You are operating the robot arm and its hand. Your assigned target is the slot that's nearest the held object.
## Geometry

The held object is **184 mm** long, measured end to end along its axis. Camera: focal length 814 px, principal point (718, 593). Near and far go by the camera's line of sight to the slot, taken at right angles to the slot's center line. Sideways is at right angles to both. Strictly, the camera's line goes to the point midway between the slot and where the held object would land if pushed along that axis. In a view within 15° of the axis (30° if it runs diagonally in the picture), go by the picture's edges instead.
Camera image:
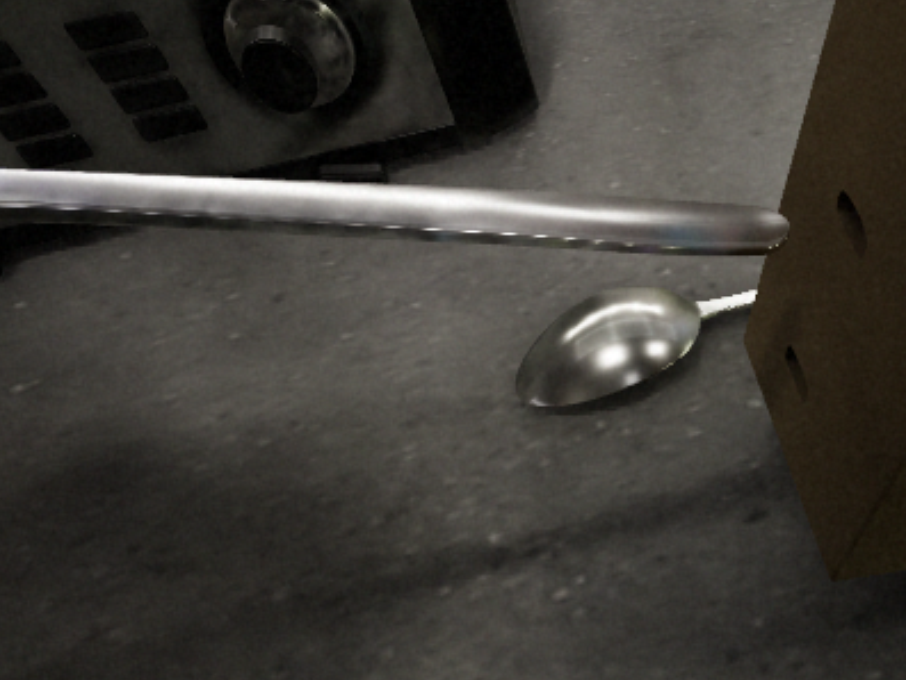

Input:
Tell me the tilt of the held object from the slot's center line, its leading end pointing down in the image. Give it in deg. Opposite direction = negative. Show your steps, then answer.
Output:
Leading end at (786, 227)
50 mm back along its center line: (483, 220)
If it were straight, that would be at (480, 237)
The difference has a component of 17.2 px up in the image
At about 7.49 px/mm, that's 17.2 / 7.49 = 2.3 mm
Its rear end leans asin(2.3 / 50) = 3° that way, so its leading end points down in the image
Answer: 3

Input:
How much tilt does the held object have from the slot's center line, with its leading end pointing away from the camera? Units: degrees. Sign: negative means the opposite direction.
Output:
7

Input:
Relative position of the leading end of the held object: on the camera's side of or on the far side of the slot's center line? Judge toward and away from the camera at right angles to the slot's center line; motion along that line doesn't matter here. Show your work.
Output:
Leading end at (786, 227), slot at (852, 222)
Gap along the axis ≈ 8.0 mm
Pushed straight in, it lands at (830, 225)
Its miss has a component of 21.8 px away from the camera
Scale that way ≈ 2.66 px/mm
Offset = 21.8 / 2.66 = 8.2 mm
Answer: Far side

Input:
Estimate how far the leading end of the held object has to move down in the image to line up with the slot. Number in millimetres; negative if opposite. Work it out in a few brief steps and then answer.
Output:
Leading end at (786, 227), slot at (852, 222)
Gap along the axis ≈ 8.0 mm
Pushed straight in, it lands at (830, 225)
Its miss has a component of 2.4 px down in the image
Scale that way ≈ 6.61 px/mm
Offset = 2.4 / 6.61 = 0.4 mm
Answer: -0.4

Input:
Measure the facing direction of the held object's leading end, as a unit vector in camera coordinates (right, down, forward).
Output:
[0.91, -0.16, 0.39]

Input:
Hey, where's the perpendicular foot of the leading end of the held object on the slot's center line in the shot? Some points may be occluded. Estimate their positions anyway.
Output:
(806, 224)
